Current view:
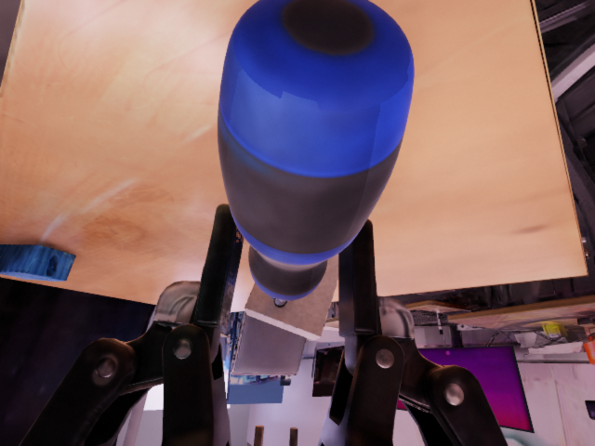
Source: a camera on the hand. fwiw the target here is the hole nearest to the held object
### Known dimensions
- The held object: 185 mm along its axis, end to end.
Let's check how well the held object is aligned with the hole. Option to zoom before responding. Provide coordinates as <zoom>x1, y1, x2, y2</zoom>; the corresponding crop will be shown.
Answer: <zoom>220, 260, 320, 360</zoom>
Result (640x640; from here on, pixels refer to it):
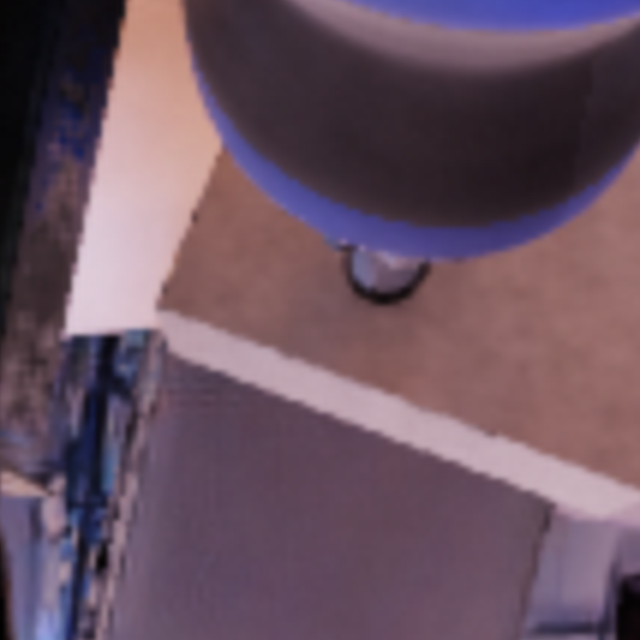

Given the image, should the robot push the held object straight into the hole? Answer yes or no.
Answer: Yes. It's lined up and straight, so guide it straight in.

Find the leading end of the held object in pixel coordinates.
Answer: (385, 255)

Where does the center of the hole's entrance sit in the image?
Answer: (386, 261)

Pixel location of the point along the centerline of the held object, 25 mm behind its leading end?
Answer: (395, 198)

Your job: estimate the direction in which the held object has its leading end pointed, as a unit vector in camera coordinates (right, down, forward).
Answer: [-0.09, 0.44, 0.89]

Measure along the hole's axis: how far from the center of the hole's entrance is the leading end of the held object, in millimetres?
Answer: Can't tell exactly when looking along the axis: probably 0 to 13 mm. A side view would settle it.

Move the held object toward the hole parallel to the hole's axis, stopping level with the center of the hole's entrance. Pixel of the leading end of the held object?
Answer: (384, 257)

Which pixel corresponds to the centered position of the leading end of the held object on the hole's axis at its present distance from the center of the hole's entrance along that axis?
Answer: (387, 259)
